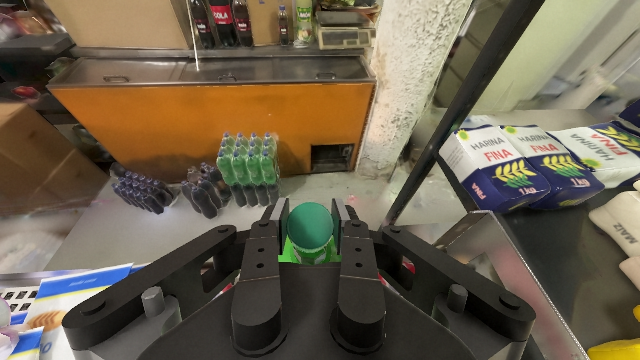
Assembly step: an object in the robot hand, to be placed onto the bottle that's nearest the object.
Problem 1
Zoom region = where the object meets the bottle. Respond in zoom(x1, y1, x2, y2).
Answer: zoom(260, 190, 360, 290)
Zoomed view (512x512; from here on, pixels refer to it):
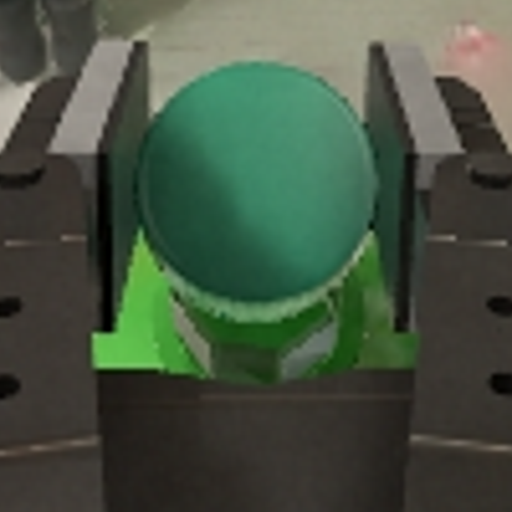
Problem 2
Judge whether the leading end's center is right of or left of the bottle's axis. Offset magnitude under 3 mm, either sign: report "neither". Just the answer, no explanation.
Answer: neither
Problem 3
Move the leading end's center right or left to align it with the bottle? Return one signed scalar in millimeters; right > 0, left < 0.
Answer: 0.6
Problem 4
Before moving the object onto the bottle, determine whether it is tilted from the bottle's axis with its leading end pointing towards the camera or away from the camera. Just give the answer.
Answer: away
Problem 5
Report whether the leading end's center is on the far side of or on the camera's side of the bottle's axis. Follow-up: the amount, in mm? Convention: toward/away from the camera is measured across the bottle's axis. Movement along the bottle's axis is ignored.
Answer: far side, 3.7 mm
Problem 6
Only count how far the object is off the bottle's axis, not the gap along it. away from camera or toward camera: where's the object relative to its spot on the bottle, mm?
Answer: away from camera, 3.7 mm
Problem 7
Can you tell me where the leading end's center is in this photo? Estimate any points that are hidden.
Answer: [257, 200]
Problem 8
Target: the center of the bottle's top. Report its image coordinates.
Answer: [260, 271]
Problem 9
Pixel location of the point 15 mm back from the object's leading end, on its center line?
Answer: [257, 178]
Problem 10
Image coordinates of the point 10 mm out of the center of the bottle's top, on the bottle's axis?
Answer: [260, 240]
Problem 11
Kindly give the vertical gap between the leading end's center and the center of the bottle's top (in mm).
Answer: 14.4 mm
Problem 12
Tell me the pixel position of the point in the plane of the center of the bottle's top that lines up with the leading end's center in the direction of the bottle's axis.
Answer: [256, 246]
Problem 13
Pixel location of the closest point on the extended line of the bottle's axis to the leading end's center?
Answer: [261, 226]
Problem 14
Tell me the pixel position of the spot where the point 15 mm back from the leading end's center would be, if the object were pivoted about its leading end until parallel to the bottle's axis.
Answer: [257, 145]
